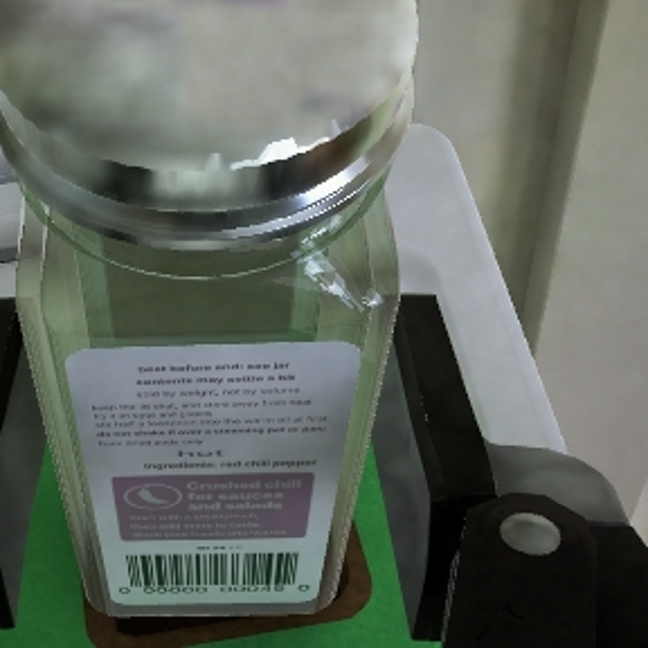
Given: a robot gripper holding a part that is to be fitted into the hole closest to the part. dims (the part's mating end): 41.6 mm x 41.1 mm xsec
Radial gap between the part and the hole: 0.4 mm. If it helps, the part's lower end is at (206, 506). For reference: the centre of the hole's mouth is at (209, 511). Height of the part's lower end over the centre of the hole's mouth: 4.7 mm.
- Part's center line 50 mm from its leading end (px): (203, 340)
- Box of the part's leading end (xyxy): [87, 404, 336, 620]
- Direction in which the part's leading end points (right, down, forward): [0.08, 0.59, 0.80]
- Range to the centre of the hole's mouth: 20.2 cm
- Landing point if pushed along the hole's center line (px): (209, 520)
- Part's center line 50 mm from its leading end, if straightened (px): (173, 318)
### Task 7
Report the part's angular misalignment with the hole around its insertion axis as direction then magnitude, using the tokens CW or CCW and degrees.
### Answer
CW 7.6
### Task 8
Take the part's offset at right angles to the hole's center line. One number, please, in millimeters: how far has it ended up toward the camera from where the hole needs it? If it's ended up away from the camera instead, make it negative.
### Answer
+2 mm
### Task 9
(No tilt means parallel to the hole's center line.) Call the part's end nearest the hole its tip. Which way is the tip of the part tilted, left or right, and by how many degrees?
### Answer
Left, 4.1 degrees
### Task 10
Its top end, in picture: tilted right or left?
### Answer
right
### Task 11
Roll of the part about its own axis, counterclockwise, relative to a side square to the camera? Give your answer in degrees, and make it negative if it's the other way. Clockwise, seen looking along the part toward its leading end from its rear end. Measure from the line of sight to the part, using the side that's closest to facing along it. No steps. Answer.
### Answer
1.1
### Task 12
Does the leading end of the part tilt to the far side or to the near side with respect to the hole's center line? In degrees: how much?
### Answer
Far side, 5.3°
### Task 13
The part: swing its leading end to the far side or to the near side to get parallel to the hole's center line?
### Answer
Near side
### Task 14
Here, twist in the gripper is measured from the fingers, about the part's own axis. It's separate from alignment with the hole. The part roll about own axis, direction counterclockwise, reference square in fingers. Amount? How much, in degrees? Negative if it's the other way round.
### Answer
1.6
